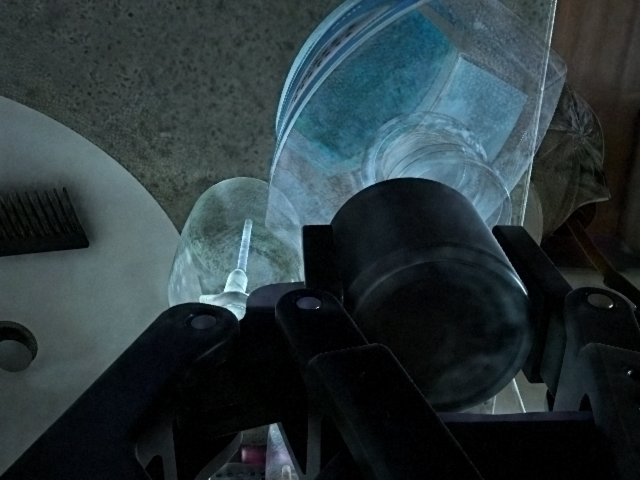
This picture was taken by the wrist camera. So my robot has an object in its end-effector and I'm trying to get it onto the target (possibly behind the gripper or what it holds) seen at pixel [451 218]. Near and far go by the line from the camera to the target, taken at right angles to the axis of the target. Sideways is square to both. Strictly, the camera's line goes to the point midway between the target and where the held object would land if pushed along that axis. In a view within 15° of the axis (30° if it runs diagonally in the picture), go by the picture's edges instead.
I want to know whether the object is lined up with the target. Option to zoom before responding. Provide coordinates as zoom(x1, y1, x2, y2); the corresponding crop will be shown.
zoom(210, 80, 580, 450)
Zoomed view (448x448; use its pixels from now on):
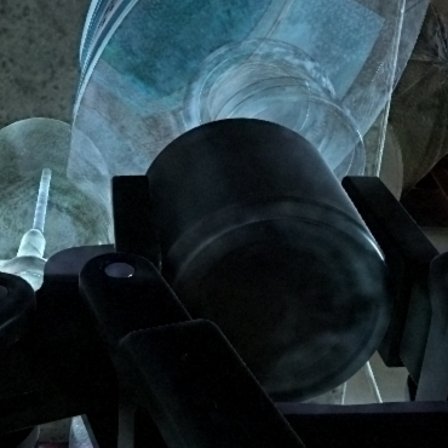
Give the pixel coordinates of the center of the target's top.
(292, 167)
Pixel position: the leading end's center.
(236, 210)
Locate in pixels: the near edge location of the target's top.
(262, 103)
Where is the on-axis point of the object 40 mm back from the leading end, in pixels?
(273, 305)
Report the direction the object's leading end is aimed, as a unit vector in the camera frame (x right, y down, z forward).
[-0.04, -0.38, 0.92]
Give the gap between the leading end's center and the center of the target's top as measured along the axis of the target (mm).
18.8 mm
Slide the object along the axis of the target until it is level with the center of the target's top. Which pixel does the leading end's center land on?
(224, 177)
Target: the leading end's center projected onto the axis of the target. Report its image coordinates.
(311, 198)
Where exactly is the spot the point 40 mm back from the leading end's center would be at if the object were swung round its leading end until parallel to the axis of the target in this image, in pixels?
(273, 306)
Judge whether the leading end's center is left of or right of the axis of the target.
left
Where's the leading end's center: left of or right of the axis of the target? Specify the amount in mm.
left, 15.1 mm
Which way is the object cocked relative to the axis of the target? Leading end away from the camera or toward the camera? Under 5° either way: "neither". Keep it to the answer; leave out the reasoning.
neither
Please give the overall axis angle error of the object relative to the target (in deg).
0°
